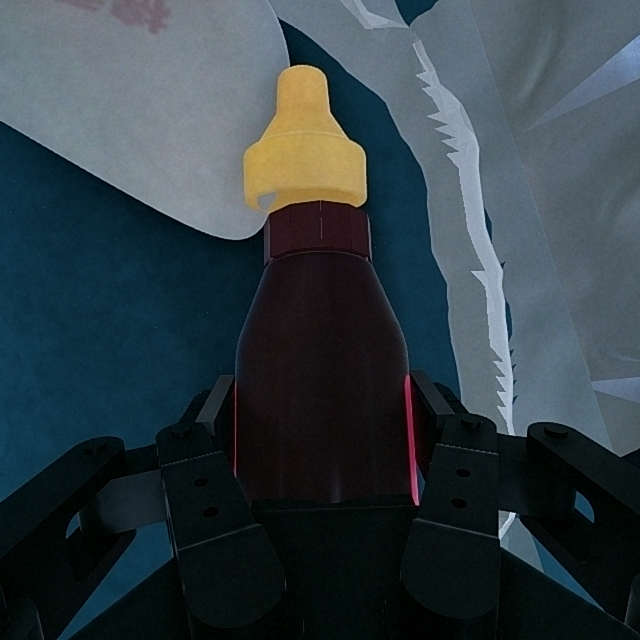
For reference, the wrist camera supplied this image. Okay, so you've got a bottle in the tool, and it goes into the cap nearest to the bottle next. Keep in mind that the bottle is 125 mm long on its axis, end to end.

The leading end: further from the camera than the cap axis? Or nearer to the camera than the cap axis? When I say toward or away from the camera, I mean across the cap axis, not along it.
Nearer

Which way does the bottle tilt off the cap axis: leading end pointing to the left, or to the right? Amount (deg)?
0°

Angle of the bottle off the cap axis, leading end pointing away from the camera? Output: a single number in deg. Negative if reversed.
13

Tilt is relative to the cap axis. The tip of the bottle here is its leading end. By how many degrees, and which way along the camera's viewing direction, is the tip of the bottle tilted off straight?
13° away from the camera

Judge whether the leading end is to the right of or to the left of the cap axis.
Right

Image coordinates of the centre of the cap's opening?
(306, 203)

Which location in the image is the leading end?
(317, 224)

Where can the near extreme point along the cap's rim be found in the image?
(304, 188)

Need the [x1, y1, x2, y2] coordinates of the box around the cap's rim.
[252, 188, 360, 214]

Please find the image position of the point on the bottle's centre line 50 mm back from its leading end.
(321, 367)

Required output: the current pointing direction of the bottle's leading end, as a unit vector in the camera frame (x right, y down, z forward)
[-0.03, -0.98, 0.19]

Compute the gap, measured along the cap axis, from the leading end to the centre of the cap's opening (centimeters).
0.8 cm

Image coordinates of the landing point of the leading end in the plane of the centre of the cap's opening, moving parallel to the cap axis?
(316, 201)

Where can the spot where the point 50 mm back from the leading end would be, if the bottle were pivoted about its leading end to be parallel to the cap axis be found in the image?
(321, 366)

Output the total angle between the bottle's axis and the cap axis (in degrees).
13°
